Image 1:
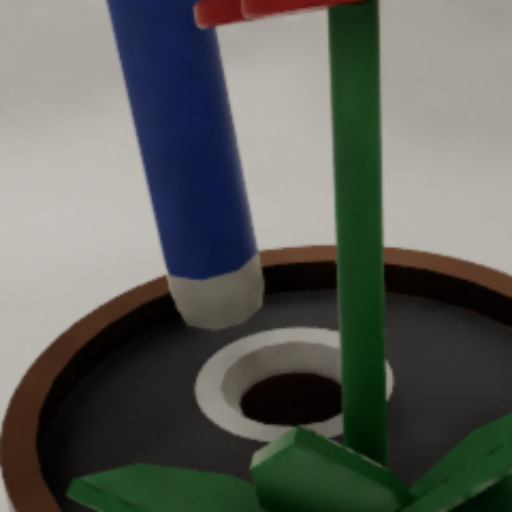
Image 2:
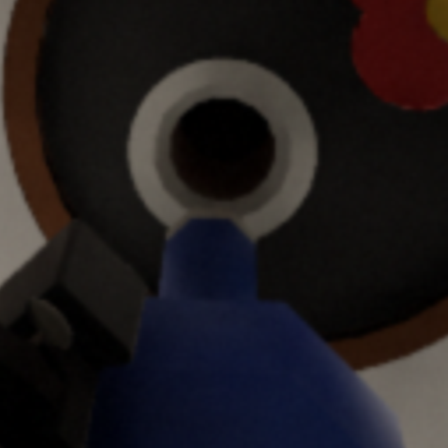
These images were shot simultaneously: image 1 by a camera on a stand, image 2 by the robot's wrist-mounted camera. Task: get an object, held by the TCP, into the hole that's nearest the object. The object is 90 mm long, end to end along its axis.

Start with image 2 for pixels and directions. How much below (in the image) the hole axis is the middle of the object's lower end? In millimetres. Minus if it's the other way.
+9.6
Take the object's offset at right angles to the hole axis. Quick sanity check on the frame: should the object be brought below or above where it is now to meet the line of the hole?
Above
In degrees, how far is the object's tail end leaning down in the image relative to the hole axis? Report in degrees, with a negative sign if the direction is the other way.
+7
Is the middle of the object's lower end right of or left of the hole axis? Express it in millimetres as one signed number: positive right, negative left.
-1.0
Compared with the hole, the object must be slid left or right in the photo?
Right
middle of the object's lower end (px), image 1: [221, 310]
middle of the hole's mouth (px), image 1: [293, 382]
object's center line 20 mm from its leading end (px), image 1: [187, 147]
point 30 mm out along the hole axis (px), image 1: [279, 139]
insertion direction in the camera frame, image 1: [0.09, 0.78, 0.61]
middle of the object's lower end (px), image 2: [210, 242]
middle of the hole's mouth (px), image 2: [222, 151]
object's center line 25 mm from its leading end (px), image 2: [207, 315]
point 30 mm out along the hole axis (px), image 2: [217, 192]
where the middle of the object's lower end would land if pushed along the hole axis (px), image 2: [212, 232]
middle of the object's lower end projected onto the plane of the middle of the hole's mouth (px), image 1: [225, 356]
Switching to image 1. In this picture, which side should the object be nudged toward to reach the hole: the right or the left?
It should be nudged toward the right.
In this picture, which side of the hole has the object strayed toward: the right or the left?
It has strayed toward the left.
